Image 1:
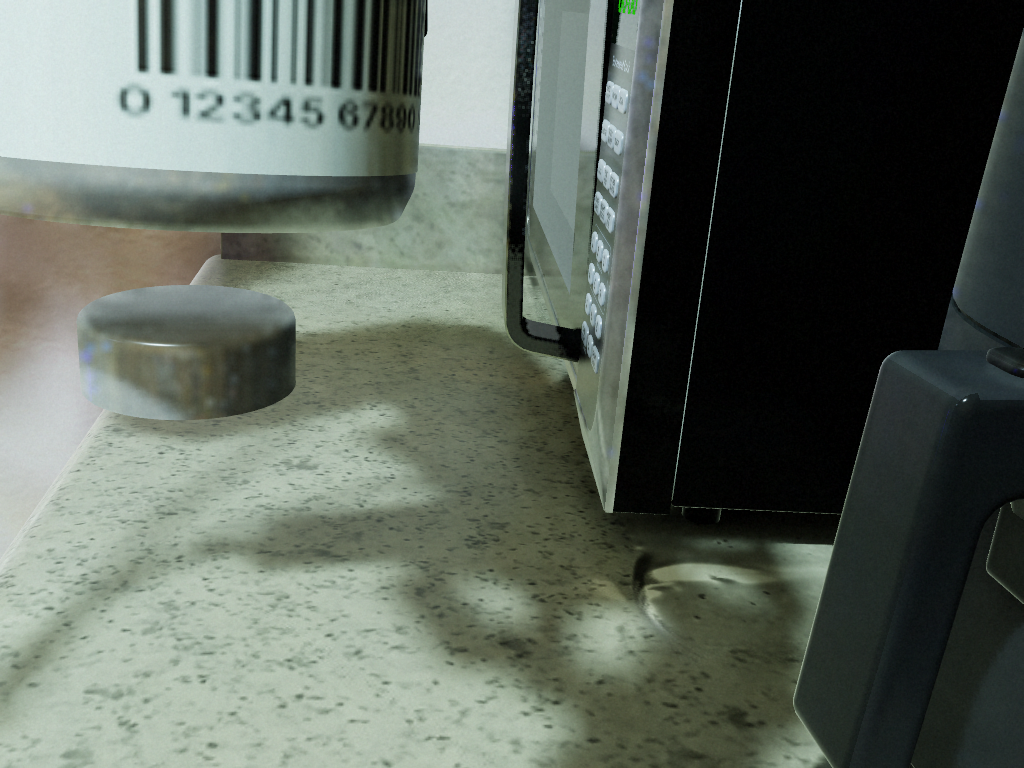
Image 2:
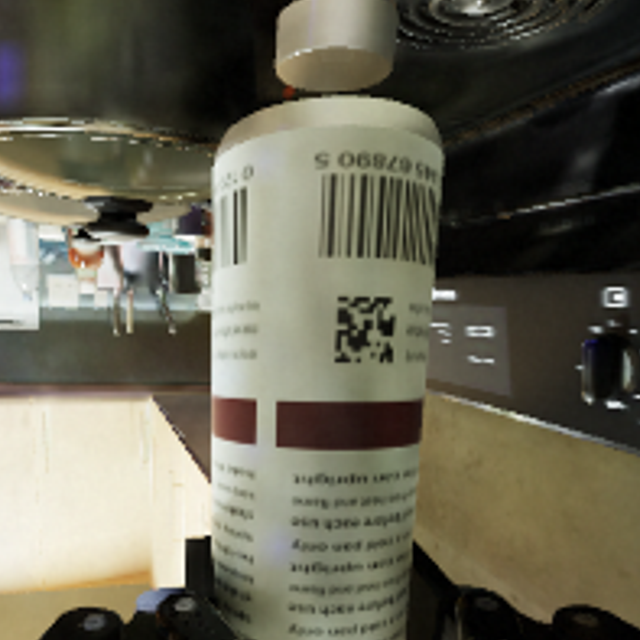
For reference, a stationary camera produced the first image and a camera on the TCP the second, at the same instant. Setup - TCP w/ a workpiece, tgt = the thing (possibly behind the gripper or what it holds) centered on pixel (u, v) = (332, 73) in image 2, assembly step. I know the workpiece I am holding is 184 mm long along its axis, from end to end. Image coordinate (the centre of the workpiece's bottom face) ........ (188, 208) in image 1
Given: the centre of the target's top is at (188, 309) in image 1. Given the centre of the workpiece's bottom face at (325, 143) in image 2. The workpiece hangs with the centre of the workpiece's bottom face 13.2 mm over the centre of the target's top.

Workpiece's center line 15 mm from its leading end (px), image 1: (189, 75)
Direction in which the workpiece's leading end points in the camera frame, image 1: [-0.07, 0.97, 0.24]
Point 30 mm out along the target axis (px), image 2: (320, 219)
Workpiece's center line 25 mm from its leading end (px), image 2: (321, 255)
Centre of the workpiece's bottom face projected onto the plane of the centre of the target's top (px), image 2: (331, 77)
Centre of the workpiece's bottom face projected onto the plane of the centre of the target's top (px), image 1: (191, 316)
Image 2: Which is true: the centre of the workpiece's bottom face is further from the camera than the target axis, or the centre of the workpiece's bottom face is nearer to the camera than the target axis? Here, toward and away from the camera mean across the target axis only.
Further
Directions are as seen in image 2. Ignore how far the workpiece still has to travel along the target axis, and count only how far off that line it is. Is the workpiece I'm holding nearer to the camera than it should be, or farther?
It's farther than it should be.
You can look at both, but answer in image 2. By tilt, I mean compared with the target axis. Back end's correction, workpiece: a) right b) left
b
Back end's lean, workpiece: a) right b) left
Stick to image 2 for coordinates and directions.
a
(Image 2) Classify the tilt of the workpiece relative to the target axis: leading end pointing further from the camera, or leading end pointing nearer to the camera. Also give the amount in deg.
6 deg further
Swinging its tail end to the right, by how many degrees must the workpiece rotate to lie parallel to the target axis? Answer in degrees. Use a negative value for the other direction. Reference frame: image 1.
-1
